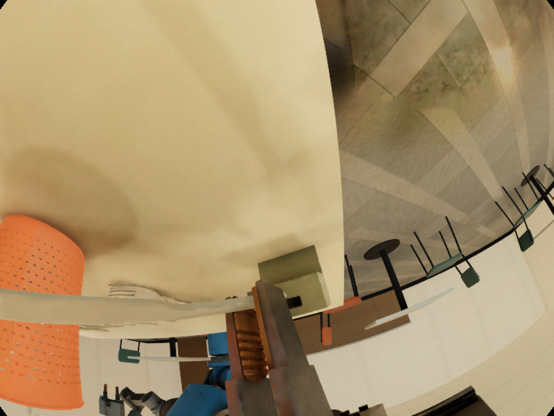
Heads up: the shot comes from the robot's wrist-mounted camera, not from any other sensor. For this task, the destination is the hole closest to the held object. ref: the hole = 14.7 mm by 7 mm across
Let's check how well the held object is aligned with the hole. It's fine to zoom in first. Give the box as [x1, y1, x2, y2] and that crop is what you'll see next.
[230, 260, 330, 360]
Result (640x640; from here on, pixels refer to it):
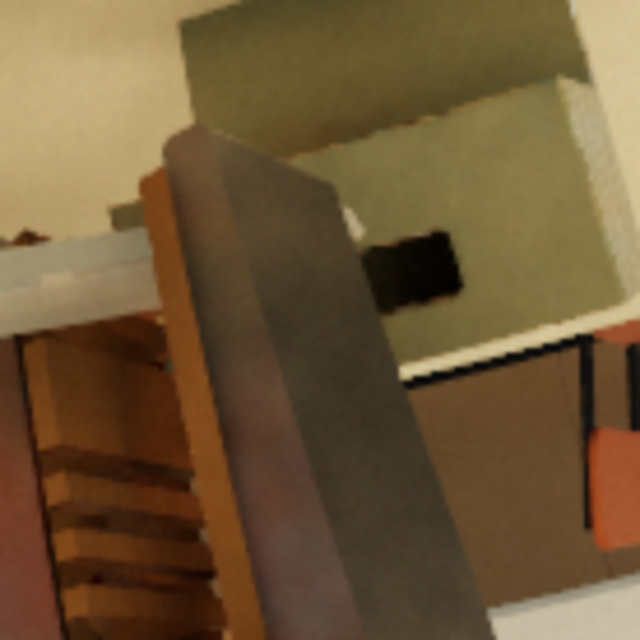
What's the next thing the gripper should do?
Swing the held object's back end 11° right and 3° up in the image, pivoting on its leading end. Turn it 18° clockwise, as seen from its back end. Move the held object 5.1 mm down in the image. Then push it straight in.
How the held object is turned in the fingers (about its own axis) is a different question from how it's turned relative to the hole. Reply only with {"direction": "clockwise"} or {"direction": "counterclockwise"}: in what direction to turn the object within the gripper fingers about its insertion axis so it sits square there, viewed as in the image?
{"direction": "clockwise"}
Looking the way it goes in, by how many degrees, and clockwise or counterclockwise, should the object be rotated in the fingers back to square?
It should be rotated 8° clockwise back to square.
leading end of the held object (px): (346,231)
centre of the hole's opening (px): (383,279)
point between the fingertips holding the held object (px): (148,225)
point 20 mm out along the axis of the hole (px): (323,296)
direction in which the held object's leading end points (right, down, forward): [0.47, 0.24, 0.85]
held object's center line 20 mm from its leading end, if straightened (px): (276,241)
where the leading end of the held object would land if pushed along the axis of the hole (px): (372,227)
